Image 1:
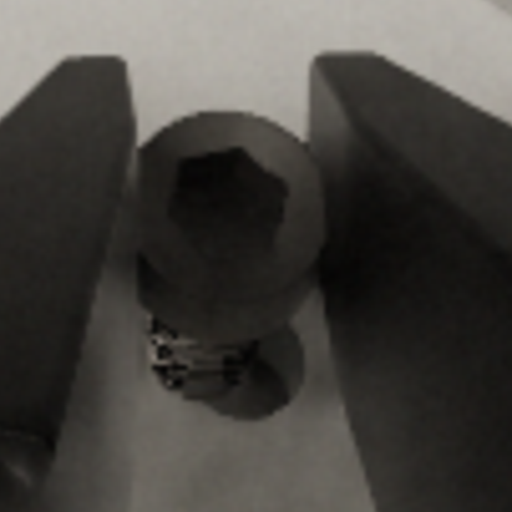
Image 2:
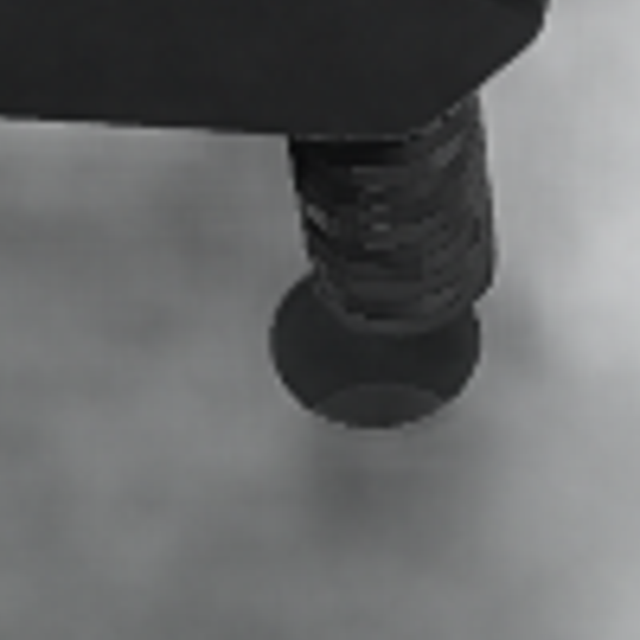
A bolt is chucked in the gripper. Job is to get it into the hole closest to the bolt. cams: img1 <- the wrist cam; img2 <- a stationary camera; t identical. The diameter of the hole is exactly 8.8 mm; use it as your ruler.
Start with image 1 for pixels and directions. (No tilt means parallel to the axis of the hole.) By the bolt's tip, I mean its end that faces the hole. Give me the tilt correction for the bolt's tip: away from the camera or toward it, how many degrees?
Toward the camera, 3°
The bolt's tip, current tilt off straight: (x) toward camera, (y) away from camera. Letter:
y
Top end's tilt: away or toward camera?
toward
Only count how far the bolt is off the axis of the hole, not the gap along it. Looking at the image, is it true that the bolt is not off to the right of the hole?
Yes
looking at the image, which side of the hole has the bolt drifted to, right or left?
left
